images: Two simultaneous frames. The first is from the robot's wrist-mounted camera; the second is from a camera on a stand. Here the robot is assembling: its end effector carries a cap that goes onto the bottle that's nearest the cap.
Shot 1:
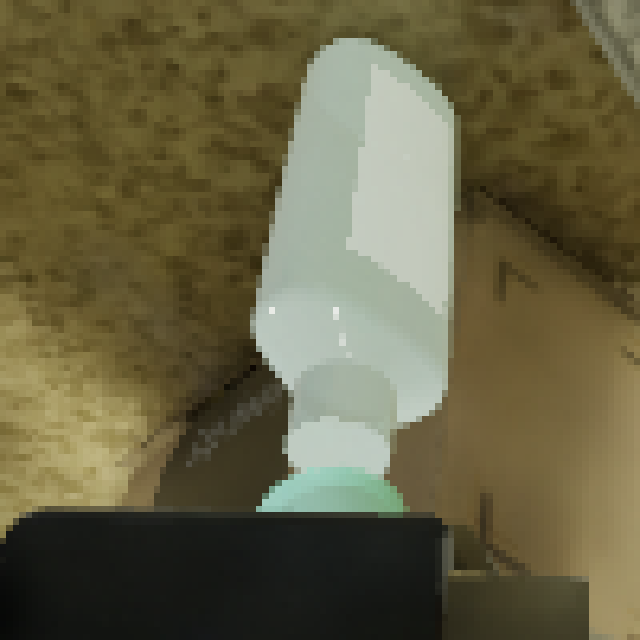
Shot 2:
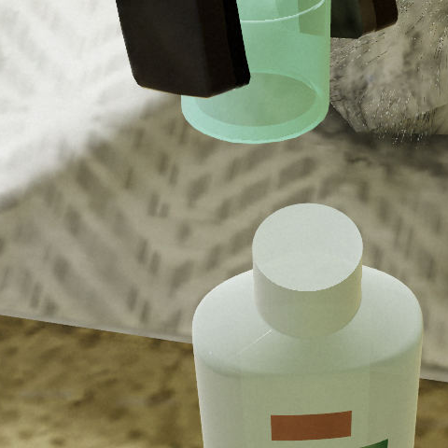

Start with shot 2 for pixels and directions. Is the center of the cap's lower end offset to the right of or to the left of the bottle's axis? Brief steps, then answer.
Leading end at (255, 106), bottle at (307, 246)
Gap along the axis ≈ 23.2 mm
Pushed straight on, it lands at (259, 201)
Its miss has a component of 46.1 px to the left
Scale that way ≈ 6.25 px/mm
Offset = 46.1 / 6.25 = 7.4 mm
Answer: left
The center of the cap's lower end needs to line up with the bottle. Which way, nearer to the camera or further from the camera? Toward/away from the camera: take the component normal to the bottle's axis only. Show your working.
Shot 2: leading end at (255, 106), bottle at (307, 246)
Shot 1: leading end at (329, 524), bottle at (337, 453)
Let g be the gap along the axis, d the offset away from shot 2's camera, and s the offset to the right in shot 2
s ≈ -7.4 mm
In shot 2 it looks 21.4 mm out along the axis: 0.6 g + 0.8 d + 0.01 s = 21.4
In shot 1 it looks 10.6 mm out along the axis: 0.78 g - 0.49 d + 0.39 s = 10.6
Solving: g = 23.2 mm, d = 9.4 mm
Answer: nearer
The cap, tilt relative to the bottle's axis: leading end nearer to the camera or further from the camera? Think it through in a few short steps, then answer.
Leading end at (255, 106)
10 mm back along its center line: (254, 49)
If it were straight, that would be at (253, 63)
The difference has a component of 15.9 px further from the camera
At about 5.01 px/mm, that's 15.9 / 5.01 = 3.2 mm
Its tail end leans asin(3.2 / 10) = 19° that way, so its leading end points nearer to the camera
Answer: nearer
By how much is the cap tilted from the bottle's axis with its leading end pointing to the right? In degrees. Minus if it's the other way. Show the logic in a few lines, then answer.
Leading end at (255, 106)
10 mm back along its center line: (254, 49)
If it were straight, that would be at (253, 63)
The difference has a component of 2.0 px to the right
At about 6.7 px/mm, that's 2.0 / 6.7 = 0.3 mm
Its tail end leans asin(0.3 / 10) = 2° that way, so its leading end points to the left
Answer: -2
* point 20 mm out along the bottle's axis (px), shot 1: (324, 551)
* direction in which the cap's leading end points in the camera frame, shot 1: [0.00, -0.57, 0.82]
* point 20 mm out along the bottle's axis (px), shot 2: (305, 166)
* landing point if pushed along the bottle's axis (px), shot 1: (344, 406)
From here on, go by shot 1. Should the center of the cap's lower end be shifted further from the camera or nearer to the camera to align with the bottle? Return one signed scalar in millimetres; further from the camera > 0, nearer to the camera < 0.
+12.0
